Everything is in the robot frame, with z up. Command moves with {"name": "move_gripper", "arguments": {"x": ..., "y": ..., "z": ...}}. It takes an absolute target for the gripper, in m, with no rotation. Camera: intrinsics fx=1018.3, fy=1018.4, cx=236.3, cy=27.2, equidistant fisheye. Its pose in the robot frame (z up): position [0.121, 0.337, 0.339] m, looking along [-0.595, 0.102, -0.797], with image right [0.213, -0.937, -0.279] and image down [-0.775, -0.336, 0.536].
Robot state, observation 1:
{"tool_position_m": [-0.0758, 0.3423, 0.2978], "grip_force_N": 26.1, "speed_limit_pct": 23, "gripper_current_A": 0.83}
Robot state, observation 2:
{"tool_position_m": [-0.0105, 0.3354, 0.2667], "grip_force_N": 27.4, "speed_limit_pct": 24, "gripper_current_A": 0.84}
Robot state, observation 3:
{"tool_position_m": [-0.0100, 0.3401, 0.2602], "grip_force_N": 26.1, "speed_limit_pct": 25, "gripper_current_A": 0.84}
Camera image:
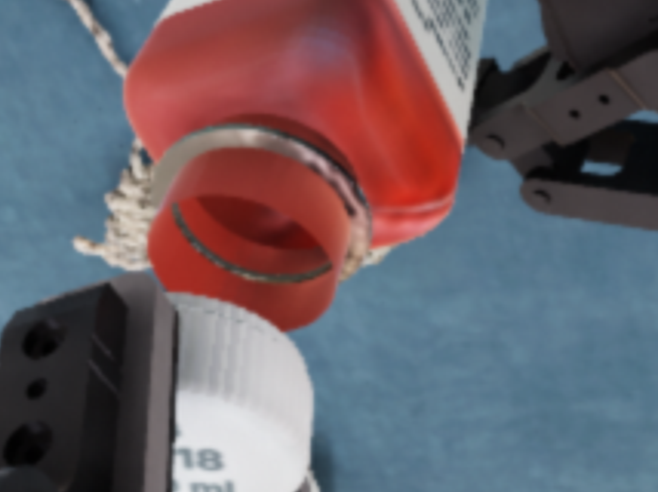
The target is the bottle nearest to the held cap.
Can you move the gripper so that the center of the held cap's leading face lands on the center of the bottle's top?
{"name": "move_gripper", "arguments": {"x": -0.0167, "y": 0.3377, "z": 0.2176}}

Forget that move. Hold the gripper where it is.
{"name": "move_gripper", "arguments": {"x": -0.0100, "y": 0.3401, "z": 0.2602}}

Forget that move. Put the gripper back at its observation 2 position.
{"name": "move_gripper", "arguments": {"x": -0.0105, "y": 0.3354, "z": 0.2667}}
